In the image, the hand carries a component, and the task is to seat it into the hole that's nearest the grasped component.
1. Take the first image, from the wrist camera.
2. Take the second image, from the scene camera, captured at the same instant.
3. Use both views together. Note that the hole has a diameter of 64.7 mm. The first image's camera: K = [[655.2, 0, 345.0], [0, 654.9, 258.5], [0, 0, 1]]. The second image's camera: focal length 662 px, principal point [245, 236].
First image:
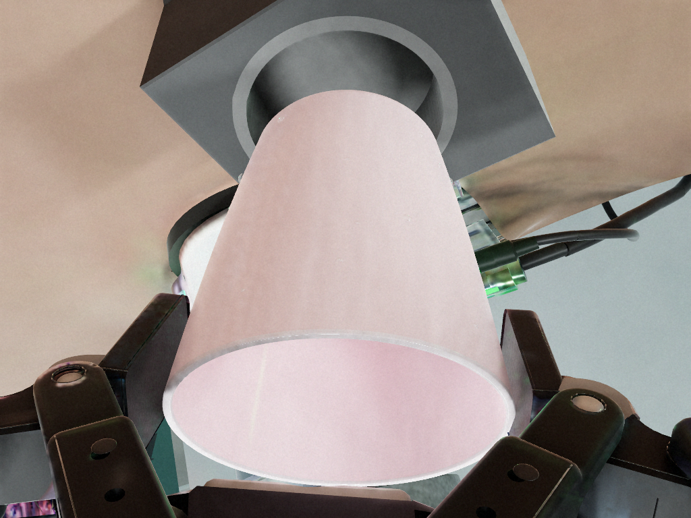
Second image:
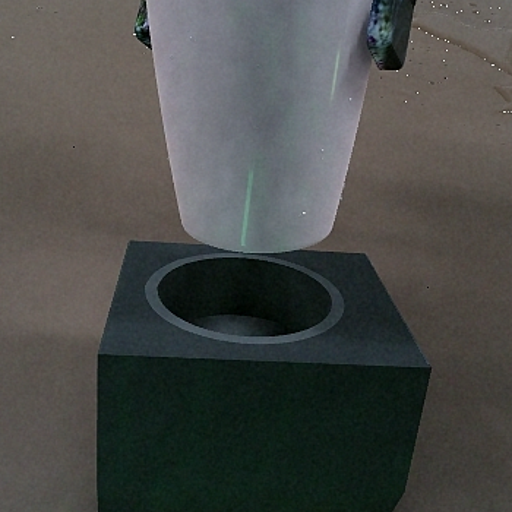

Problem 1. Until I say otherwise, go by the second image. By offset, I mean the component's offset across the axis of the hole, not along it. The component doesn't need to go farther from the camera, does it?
No, it doesn't.

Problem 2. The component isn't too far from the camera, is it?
Yes, it is.

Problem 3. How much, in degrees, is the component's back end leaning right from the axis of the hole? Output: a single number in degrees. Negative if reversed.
-4

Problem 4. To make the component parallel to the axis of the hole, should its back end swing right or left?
Right

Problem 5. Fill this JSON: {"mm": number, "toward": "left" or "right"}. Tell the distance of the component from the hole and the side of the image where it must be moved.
{"mm": 2.1, "toward": "left"}

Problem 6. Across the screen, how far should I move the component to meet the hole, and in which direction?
2.1 mm to the left

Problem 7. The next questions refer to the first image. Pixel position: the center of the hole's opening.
[345, 120]

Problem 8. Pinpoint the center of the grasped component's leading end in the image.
[347, 160]

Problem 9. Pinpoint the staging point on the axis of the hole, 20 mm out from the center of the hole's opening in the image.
[346, 160]

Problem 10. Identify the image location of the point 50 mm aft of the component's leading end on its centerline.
[343, 297]

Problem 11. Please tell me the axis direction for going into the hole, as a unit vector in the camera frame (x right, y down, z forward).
[-0.03, -0.76, 0.65]

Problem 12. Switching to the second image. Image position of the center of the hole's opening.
[244, 292]

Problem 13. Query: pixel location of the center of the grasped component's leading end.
[256, 226]

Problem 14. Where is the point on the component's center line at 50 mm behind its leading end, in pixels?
[261, 86]

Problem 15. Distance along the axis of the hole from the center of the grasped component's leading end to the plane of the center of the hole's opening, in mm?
24.9 mm

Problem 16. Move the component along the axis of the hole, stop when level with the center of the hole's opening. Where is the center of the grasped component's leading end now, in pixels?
[250, 288]

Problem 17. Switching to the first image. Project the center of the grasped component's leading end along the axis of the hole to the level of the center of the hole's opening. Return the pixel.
[345, 109]
